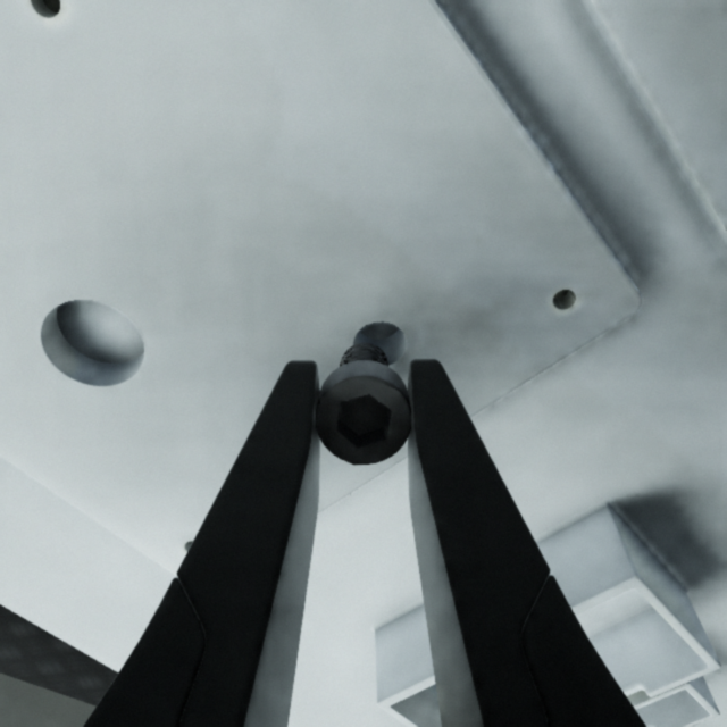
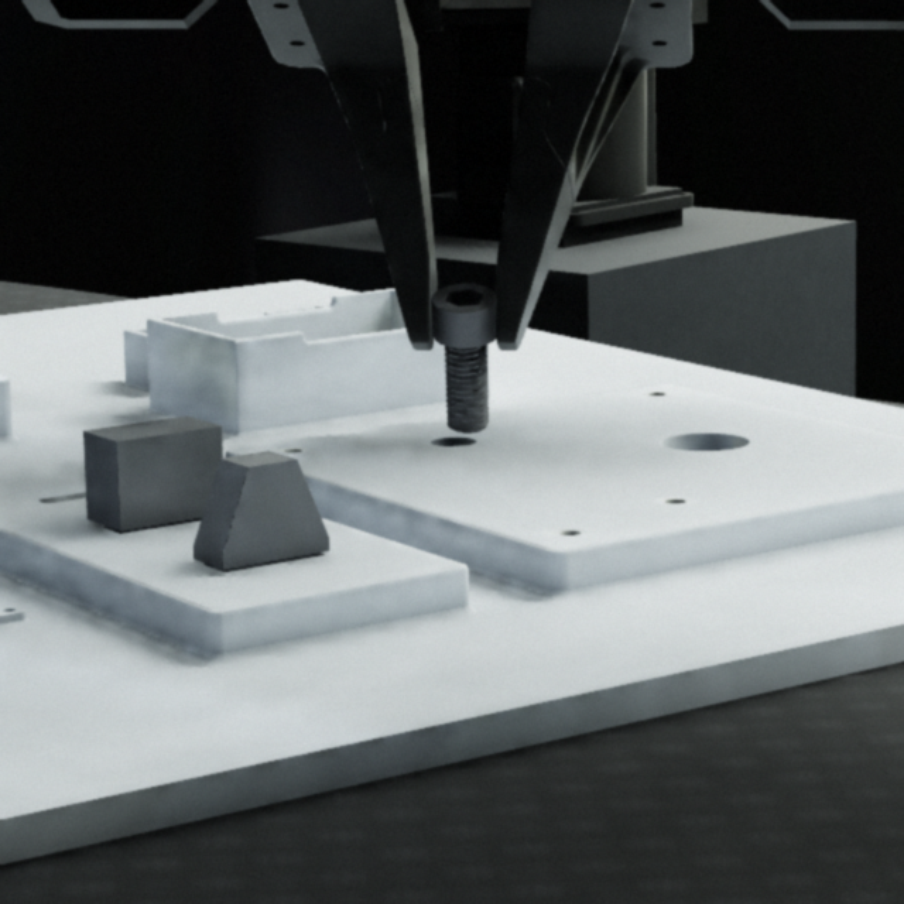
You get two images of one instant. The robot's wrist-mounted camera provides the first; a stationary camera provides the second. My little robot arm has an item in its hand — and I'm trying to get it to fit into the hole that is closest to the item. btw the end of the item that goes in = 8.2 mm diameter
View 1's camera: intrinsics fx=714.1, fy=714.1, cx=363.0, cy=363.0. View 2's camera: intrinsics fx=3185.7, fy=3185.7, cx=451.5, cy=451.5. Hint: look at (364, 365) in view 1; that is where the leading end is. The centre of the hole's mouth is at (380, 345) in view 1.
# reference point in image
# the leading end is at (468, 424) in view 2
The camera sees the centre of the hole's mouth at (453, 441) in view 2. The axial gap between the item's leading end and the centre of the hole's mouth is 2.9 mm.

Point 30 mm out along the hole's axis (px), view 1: (387, 458)
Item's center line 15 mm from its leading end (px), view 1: (364, 392)
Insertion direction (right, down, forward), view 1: [-0.01, -0.54, 0.84]
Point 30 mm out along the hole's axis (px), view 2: (450, 290)
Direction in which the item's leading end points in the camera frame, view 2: [0.03, 0.87, 0.49]
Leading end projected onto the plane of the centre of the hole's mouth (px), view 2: (468, 439)
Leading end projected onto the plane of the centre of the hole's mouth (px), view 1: (364, 356)

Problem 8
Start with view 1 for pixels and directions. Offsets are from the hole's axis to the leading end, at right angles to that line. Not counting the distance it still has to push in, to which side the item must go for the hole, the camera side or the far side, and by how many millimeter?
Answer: To the camera side, 2.2 mm.

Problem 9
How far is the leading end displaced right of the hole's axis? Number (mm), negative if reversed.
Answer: -2.9

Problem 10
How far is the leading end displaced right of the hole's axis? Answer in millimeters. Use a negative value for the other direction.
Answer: -2.9

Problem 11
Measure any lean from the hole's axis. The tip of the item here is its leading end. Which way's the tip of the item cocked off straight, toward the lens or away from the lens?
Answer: Away
